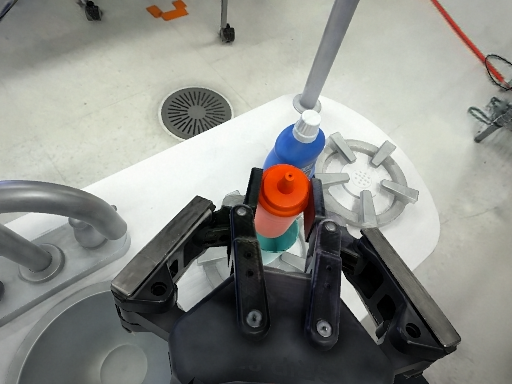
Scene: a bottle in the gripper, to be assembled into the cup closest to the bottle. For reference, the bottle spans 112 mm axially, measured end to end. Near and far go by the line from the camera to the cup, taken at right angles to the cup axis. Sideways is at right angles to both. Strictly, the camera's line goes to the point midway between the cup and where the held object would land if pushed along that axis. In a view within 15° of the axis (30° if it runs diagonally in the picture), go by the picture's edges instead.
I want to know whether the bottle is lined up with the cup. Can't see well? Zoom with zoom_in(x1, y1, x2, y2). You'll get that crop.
zoom_in(160, 90, 360, 290)
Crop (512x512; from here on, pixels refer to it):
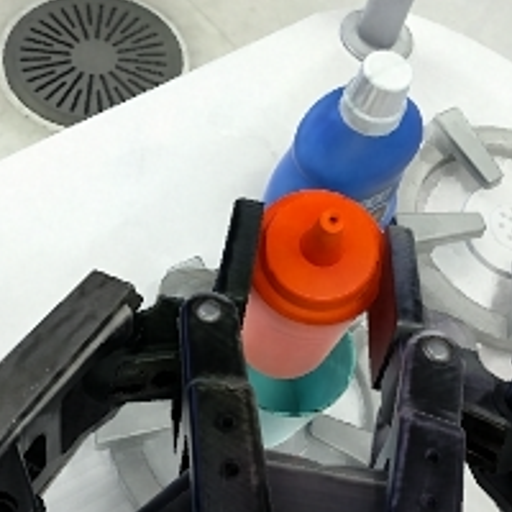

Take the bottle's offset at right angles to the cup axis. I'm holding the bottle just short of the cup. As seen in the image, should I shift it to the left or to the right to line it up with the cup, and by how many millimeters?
To the right, 5.1 mm

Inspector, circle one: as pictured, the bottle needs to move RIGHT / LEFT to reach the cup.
Right

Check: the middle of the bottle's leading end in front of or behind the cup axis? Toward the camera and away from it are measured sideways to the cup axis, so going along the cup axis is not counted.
behind

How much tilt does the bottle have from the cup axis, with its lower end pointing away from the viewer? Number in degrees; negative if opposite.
12

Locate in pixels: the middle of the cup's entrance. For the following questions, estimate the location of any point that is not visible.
(289, 350)

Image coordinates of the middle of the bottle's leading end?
(283, 329)

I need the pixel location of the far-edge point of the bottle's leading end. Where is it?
(304, 287)

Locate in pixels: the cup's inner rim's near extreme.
(261, 405)

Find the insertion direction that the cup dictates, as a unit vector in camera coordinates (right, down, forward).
[-0.14, 0.46, 0.88]

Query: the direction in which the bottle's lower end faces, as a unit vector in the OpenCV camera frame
[-0.05, 0.30, 0.95]

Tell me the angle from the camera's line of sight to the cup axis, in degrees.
24°

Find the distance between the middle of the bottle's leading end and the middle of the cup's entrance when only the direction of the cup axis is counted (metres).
0.0073 m

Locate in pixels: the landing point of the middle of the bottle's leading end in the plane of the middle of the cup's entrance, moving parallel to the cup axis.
(279, 337)

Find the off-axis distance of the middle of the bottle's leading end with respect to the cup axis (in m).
0.0058 m
